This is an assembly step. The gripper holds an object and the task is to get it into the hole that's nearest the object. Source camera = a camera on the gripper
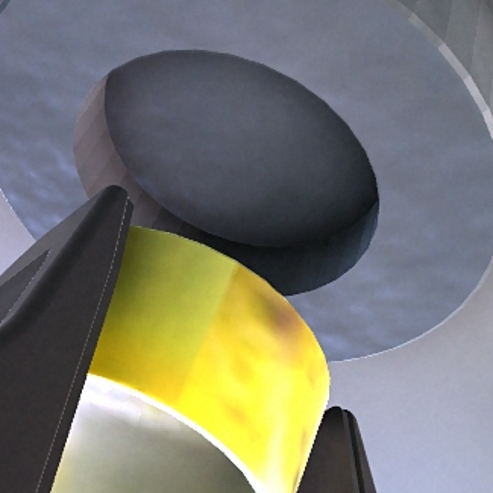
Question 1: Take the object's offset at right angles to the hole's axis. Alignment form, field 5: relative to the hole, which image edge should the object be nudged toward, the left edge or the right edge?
Left edge

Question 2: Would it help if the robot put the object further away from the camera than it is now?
No
